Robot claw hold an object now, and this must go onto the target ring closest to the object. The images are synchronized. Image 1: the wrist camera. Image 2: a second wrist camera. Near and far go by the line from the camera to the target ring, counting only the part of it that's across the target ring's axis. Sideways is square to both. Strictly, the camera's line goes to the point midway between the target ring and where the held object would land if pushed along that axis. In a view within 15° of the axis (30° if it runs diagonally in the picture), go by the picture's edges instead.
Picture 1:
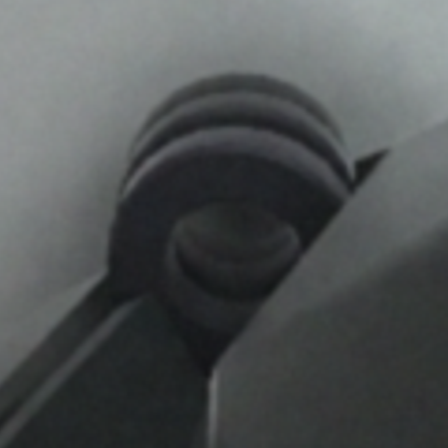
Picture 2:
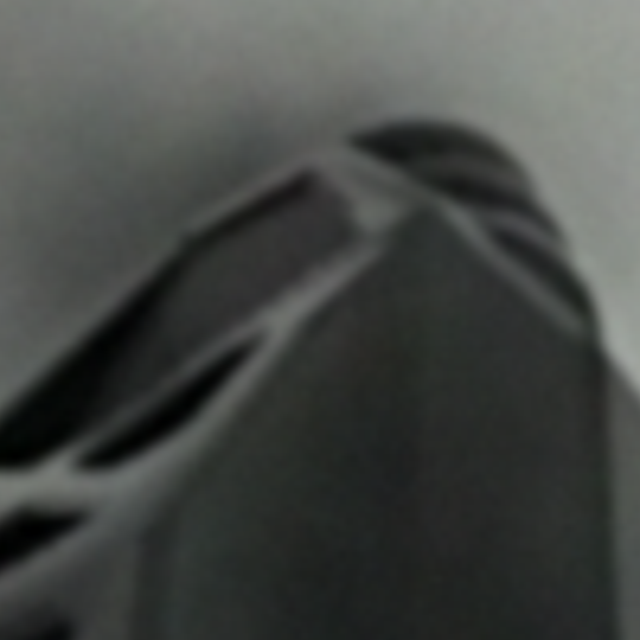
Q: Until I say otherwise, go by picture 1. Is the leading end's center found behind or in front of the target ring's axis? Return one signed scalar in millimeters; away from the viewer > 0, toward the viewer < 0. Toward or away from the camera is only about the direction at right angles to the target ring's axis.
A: 0.0

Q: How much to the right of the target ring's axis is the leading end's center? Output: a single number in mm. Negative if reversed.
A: 0.1
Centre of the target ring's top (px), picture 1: [238, 224]
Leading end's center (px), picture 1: [238, 241]
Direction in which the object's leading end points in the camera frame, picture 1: [0.07, -0.24, 0.97]
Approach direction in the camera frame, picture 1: [0.00, -0.20, 0.98]
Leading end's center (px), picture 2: [450, 335]
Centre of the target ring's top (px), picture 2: [439, 308]
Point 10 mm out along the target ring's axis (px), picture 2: [505, 463]
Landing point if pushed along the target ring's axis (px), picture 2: [439, 310]
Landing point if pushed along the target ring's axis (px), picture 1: [240, 224]
